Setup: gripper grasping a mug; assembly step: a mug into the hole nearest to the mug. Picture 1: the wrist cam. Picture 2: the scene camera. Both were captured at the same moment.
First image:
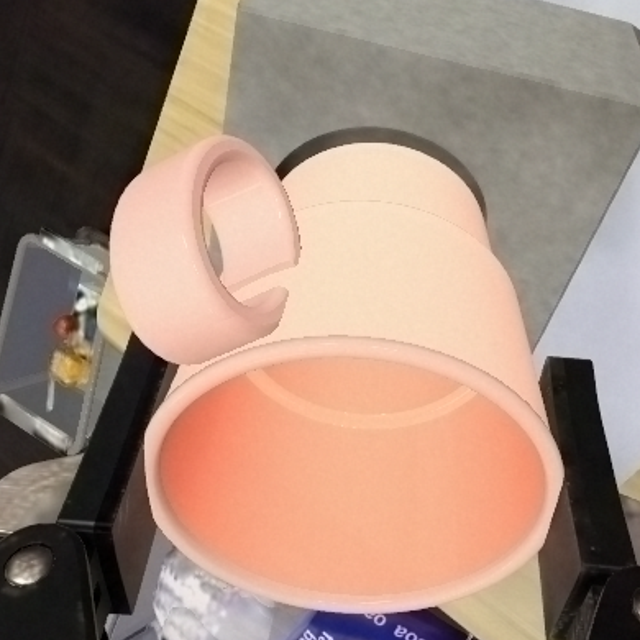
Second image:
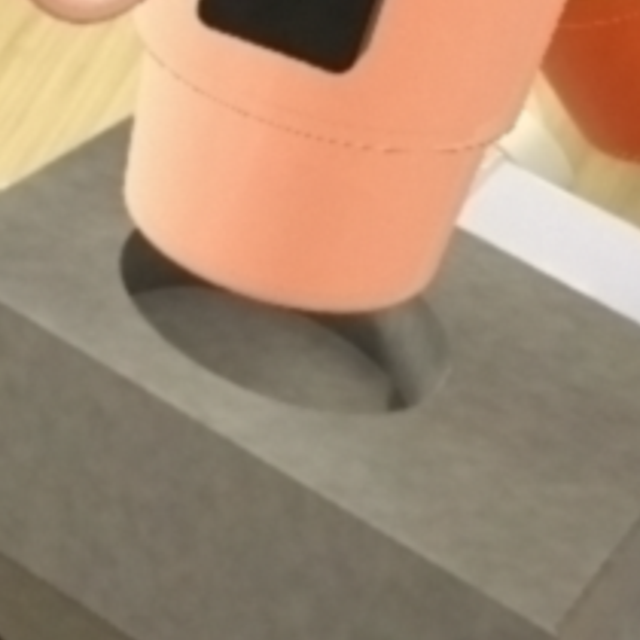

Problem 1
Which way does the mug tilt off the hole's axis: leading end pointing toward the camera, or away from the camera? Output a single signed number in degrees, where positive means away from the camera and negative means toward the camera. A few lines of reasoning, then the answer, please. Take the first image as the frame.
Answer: If it were straight, the mug would be seen about 41° from end-on
It's seen about 36° from end-on
Its tail end leans 41 - 36 = 5° toward the camera, so its leading end points away from the camera
=> 5
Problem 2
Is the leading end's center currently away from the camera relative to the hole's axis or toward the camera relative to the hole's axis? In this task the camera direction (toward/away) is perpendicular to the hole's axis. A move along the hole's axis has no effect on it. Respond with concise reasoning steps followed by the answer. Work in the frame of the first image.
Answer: The first image: leading end at [375, 234], hole at [374, 221]
The second image: leading end at [277, 231], hole at [285, 304]
Let g be the gap along the axis, d the offset away from the first image's camera, and s the offset to the right in the first image
s ≈ 0.4 mm
In the first image it looks 2.8 mm out along the axis: 0.64 g + 0.77 d = 2.8
In the second image it looks 9.5 mm out along the axis: 0.86 g - 0.08 d + 0.5 s = 9.5
Solving: g = 10.4 mm, d = -5.0 mm
=> Toward
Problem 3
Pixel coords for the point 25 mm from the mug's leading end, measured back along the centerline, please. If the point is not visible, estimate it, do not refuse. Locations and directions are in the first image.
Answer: [368, 312]
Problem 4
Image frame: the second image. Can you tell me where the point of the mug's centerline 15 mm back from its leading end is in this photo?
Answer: [302, 142]
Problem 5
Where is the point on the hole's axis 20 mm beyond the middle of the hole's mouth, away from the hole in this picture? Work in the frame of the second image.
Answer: [328, 192]
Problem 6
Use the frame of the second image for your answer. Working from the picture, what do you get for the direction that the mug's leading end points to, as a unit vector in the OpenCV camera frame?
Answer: [-0.20, 0.89, 0.40]
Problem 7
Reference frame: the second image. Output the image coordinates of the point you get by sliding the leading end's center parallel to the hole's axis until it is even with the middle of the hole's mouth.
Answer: [256, 288]
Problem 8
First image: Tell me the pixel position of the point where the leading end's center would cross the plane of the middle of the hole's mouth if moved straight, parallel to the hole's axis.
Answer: [378, 204]
